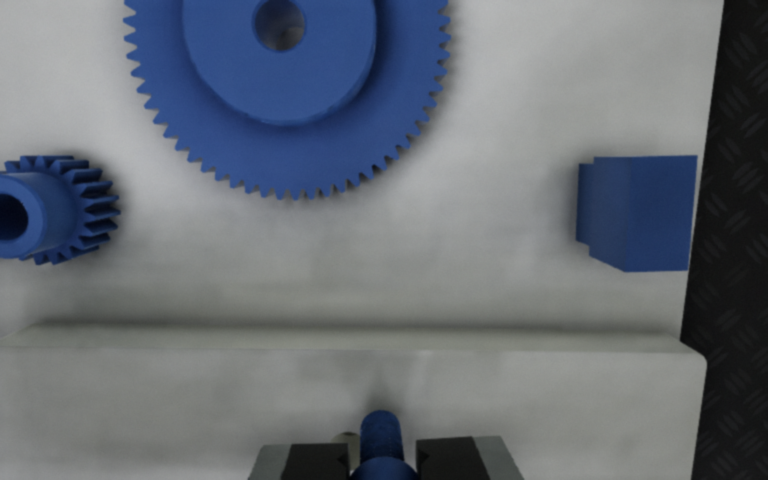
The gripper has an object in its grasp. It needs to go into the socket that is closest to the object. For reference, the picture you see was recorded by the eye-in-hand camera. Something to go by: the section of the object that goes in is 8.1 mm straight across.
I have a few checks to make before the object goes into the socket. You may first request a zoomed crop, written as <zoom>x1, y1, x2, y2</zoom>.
<zoom>260, 280, 460, 480</zoom>
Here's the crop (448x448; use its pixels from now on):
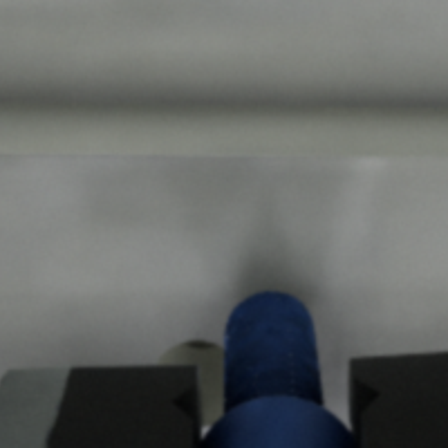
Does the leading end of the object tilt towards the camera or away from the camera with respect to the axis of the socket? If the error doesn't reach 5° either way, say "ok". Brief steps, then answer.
Leading end at x=269, y=329
10 mm back along its center line: x=272, y=393
If it were straight, that would be at x=271, y=394
The difference has a component of 1.2 px towards the camera
At about 10.94 px/mm, that's 1.2 / 10.94 = 0.1 mm
Its rear end leans asin(0.1 / 10) = 1° that way, so its leading end points away from the camera
So: ok
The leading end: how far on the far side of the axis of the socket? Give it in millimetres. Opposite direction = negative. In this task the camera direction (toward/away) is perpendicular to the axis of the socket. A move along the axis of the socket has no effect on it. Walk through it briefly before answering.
Leading end at x=269, y=329, socket at x=197, y=385
Gap along the axis ≈ 2.9 mm
Pushed straight in, it lands at x=268, y=312
Its miss has a component of 73.1 px towards the camera
Scale that way ≈ 9.63 px/mm
Offset = 73.1 / 9.63 = 7.6 mm
So: -7.6
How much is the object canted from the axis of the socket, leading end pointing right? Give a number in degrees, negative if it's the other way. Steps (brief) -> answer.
Leading end at x=269, y=329
10 mm back along its center line: x=272, y=393
If it were straight, that would be at x=271, y=394
The difference has a component of 1.1 px right
At about 11.99 px/mm, that's 1.1 / 11.99 = 0.1 mm
Its rear end leans asin(0.1 / 10) = 1° that way, so its leading end points left
So: -1
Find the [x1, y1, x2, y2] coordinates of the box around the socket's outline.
[151, 342, 243, 426]
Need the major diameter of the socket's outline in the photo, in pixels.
93
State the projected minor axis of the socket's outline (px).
84
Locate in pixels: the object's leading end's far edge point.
x=268, y=370
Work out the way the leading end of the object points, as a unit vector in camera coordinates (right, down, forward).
[-0.04, -0.16, 0.99]
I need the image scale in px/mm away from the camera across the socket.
9.5
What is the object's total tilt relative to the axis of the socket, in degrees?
1
